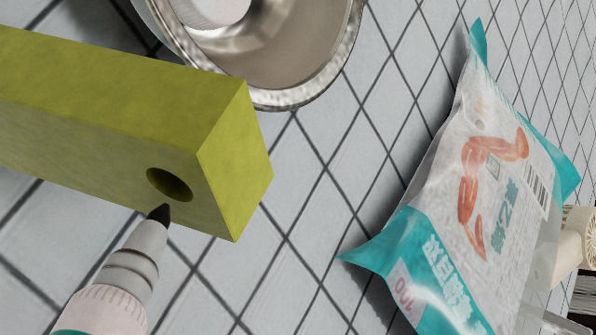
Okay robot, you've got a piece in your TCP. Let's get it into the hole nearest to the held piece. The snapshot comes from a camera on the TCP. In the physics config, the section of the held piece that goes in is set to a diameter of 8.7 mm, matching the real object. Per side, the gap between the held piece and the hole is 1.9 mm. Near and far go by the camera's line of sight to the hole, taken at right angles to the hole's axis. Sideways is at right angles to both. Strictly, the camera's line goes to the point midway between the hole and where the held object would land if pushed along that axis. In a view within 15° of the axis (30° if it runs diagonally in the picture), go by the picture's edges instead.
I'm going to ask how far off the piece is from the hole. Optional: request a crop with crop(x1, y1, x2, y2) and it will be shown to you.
crop(60, 140, 250, 330)
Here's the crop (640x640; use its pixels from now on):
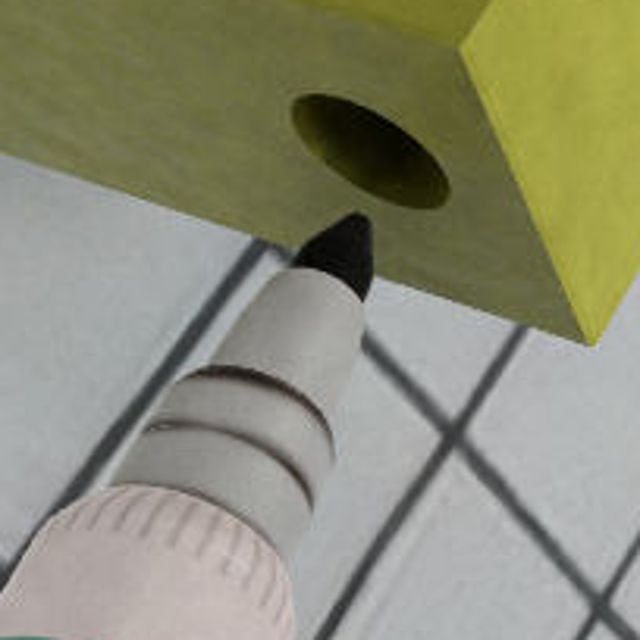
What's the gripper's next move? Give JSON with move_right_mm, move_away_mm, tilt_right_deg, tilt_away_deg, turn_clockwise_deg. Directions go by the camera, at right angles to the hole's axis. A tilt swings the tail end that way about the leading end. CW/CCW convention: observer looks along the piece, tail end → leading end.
{"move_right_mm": -1.9, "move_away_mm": -1.5, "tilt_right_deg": -4, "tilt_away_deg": 17, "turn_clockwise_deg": 0}
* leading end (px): (360, 219)
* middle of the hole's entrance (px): (370, 153)
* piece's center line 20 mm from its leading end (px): (243, 442)
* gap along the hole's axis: 3.9 mm
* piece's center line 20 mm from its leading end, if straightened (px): (200, 462)
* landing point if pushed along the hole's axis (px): (389, 176)
